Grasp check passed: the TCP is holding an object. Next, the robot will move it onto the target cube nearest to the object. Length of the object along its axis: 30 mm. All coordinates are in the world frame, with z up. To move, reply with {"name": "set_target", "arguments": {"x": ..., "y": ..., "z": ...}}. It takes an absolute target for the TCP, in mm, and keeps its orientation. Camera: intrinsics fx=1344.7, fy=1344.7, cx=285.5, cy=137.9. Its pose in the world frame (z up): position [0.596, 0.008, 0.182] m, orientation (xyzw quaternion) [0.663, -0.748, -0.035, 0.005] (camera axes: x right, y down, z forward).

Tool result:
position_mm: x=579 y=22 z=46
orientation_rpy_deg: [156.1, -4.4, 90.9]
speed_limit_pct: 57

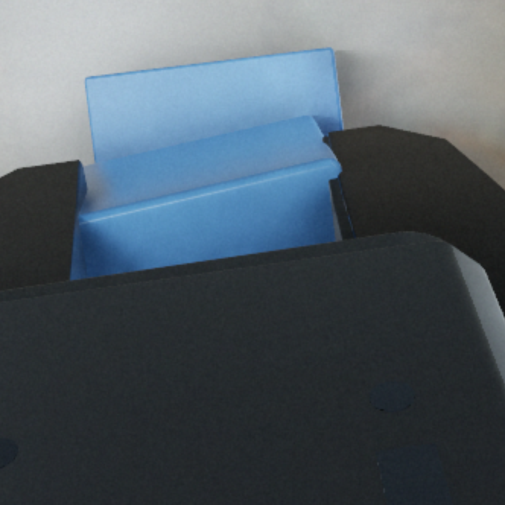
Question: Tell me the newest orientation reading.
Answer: [156.1, -4.4, 90.9]
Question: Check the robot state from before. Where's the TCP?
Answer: x=579 y=22 z=46
